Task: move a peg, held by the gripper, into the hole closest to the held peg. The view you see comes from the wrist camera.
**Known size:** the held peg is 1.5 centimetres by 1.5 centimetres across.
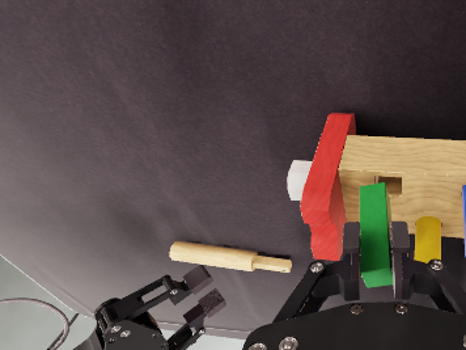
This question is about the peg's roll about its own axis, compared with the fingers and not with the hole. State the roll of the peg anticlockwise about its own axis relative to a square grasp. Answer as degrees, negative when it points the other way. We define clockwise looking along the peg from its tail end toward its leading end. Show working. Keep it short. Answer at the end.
Across its leading end, its midline runs from (362, 193) to (387, 189)
Square in the fingers, that would run from (361, 191) to (387, 191)
So it's rolled about 13° anticlockwise
Final answer: 13
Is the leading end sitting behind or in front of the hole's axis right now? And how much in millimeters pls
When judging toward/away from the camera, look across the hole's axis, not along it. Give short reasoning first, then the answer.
Leading end at (374, 191), hole at (388, 186)
Gap along the axis ≈ 6.4 mm
Pushed straight in, it lands at (376, 183)
Its miss has a component of 0.9 px toward the viewer
Scale that way ≈ 1.13 px/mm
Offset = 0.9 / 1.13 = 0.8 mm
Final answer: In front, 0.8 mm
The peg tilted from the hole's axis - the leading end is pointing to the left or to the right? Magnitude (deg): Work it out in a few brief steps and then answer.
Leading end at (374, 191)
50 mm back along its center line: (378, 271)
If it were straight, that would be at (361, 271)
The difference has a component of 16.2 px to the right
At about 2.1 px/mm, that's 16.2 / 2.1 = 7.7 mm
Its tail end leans asin(7.7 / 50) = 9° that way, so its leading end points to the left
Final answer: Left, 9°
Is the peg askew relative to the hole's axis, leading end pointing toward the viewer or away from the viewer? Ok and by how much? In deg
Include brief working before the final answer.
Leading end at (374, 191)
50 mm back along its center line: (378, 271)
If it were straight, that would be at (361, 271)
The difference has a component of 1.0 px toward the viewer
At about 1.06 px/mm, that's 1.0 / 1.06 = 0.9 mm
Its tail end leans asin(0.9 / 50) = 1° that way, so its leading end points away from the viewer
Final answer: Away, 1°
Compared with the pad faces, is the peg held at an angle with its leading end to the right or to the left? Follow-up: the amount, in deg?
0°
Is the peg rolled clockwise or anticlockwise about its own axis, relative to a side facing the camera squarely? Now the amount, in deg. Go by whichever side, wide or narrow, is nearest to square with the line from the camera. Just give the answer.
Anticlockwise, 11°
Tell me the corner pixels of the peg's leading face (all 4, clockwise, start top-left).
(359, 185), (385, 180), (390, 197), (365, 201)
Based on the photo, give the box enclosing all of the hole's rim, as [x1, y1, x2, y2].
[374, 176, 401, 195]
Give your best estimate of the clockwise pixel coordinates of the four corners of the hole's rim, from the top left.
(374, 176), (401, 177), (401, 195), (375, 193)
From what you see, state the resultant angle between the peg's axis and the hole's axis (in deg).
9°
